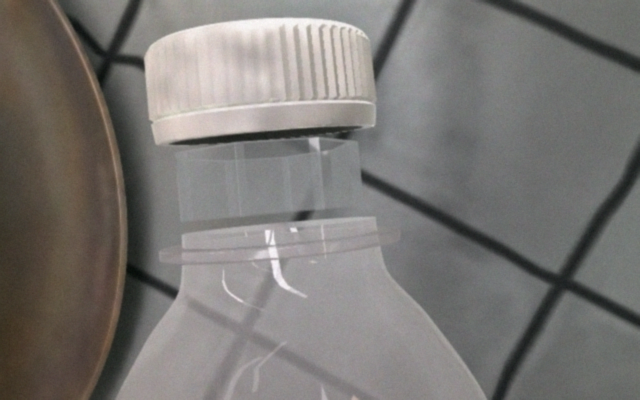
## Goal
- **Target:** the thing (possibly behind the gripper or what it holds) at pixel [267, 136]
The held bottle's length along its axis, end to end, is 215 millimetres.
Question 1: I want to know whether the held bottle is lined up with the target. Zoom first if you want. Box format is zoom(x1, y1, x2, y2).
zoom(30, 50, 380, 400)
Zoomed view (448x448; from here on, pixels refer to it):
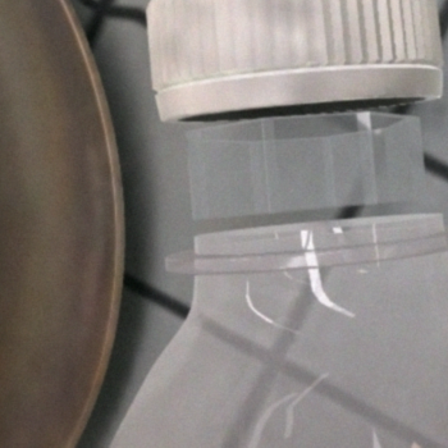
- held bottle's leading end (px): (301, 129)
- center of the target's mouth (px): (303, 110)
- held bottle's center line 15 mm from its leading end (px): (313, 274)
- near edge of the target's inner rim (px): (303, 103)
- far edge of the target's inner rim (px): (304, 114)
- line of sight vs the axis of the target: 88°
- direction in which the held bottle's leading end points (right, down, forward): [-0.09, -1.00, 0.01]
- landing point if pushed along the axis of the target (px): (299, 110)
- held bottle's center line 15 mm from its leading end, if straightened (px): (315, 272)
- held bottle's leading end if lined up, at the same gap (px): (305, 129)
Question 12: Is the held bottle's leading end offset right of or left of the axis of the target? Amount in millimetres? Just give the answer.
0.5 mm left
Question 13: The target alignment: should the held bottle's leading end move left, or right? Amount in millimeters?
0.5 mm right
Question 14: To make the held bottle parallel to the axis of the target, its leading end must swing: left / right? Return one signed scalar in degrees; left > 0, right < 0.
1
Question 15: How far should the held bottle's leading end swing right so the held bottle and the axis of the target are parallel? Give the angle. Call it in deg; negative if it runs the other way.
-1
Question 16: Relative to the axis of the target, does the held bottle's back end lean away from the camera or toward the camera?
toward
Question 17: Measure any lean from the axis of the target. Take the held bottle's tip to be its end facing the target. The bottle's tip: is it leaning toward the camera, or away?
away
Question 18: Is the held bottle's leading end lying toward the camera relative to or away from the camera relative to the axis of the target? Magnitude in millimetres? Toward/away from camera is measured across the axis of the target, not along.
Can't tell exactly from this view: somewhere between 12.0 mm toward and 2.0 mm away. A closer look or another angle would help.
